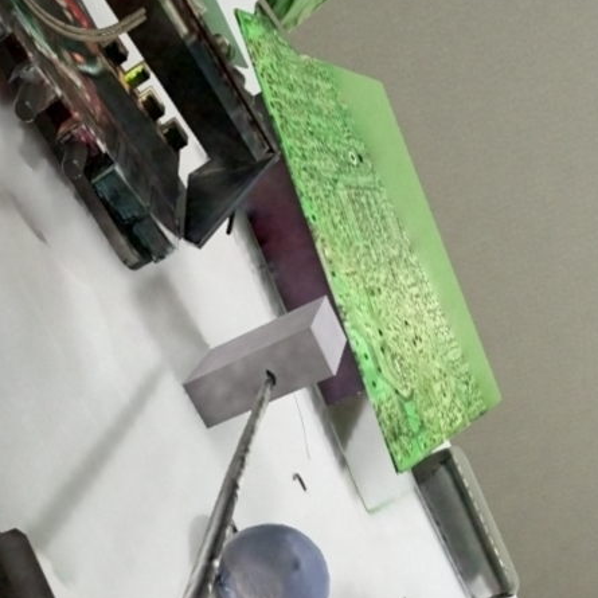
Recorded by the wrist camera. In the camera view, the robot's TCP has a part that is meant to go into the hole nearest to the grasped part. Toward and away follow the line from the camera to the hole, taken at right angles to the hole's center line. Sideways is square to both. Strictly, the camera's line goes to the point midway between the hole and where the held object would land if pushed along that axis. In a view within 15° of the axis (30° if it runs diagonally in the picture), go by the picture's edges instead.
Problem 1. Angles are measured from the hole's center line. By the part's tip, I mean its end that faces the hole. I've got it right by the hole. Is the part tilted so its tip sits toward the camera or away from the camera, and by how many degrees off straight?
Tip toward the camera, 2°

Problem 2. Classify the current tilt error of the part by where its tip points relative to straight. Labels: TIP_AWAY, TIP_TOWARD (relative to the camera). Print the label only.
TIP_TOWARD

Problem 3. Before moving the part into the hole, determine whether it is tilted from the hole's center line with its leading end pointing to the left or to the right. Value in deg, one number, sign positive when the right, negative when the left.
-3

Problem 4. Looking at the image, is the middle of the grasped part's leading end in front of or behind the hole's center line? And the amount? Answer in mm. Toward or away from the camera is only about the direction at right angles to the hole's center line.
0.6 mm behind

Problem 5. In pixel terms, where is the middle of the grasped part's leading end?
[270, 380]

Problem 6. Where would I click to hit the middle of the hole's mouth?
[271, 377]

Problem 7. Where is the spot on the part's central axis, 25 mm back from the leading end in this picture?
[257, 414]

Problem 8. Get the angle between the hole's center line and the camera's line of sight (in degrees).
23

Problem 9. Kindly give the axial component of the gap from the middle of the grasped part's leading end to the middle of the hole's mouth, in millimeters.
1.6

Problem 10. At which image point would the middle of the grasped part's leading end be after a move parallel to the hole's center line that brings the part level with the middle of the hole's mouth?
[271, 378]

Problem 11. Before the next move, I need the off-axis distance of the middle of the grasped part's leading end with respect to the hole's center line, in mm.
0.6
